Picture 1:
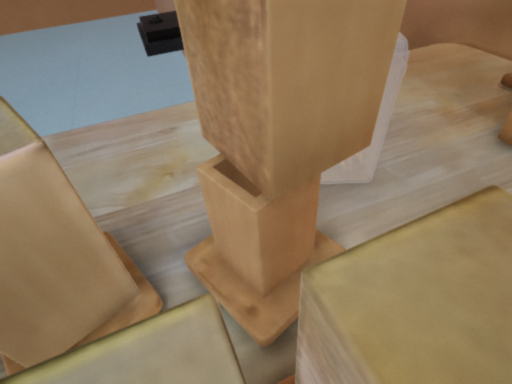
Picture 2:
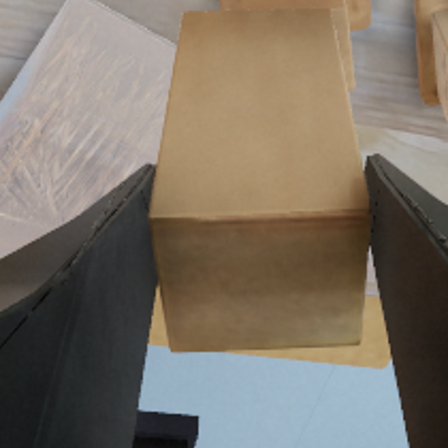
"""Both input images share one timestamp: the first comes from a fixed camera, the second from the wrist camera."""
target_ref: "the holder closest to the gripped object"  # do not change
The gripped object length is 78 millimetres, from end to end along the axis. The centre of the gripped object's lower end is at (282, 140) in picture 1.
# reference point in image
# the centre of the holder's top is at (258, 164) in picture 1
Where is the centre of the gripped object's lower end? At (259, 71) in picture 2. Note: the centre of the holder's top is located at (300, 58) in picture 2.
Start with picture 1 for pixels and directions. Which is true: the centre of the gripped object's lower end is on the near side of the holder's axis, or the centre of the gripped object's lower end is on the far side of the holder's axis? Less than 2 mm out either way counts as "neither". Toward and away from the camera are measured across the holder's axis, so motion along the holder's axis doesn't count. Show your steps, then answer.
Picture 1: leading end at (282, 140), holder at (258, 164)
Picture 2: leading end at (259, 71), holder at (300, 58)
Let g be the gap along the axis, d the offset away from picture 1's camera, and s the offset to the right in picture 1
s ≈ 8.9 mm
In picture 1 it looks 7.7 mm out along the axis: 0.78 g + 0.62 d - 0.03 s = 7.7
In picture 2 it looks -12.5 mm across the axis (right is positive): -0.66 d - 0.75 s = -12.5
Solving: g = 3.2 mm, d = 8.8 mm
=> far side
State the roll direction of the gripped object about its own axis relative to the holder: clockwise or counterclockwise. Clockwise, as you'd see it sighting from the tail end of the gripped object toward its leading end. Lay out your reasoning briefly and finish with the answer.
Across its leading end, its midline runs from (232, 164) to (326, 119)
Matched to the holder, that would run from (237, 169) to (321, 116)
So it's rolled about 8° clockwise
=> clockwise
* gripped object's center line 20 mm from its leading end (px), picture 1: (283, 86)
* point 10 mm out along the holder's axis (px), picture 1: (256, 139)
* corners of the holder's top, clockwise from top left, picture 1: (193, 167), (260, 129), (324, 162), (254, 212)
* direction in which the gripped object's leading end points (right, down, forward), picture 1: [0.06, 0.71, 0.70]
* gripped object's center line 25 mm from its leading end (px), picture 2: (260, 124)
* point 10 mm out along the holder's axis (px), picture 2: (302, 77)
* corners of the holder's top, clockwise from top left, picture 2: (238, 22), (347, 6), (356, 91), (256, 105)
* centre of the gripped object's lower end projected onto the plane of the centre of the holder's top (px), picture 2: (259, 64)
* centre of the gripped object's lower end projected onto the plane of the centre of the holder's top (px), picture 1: (282, 148)
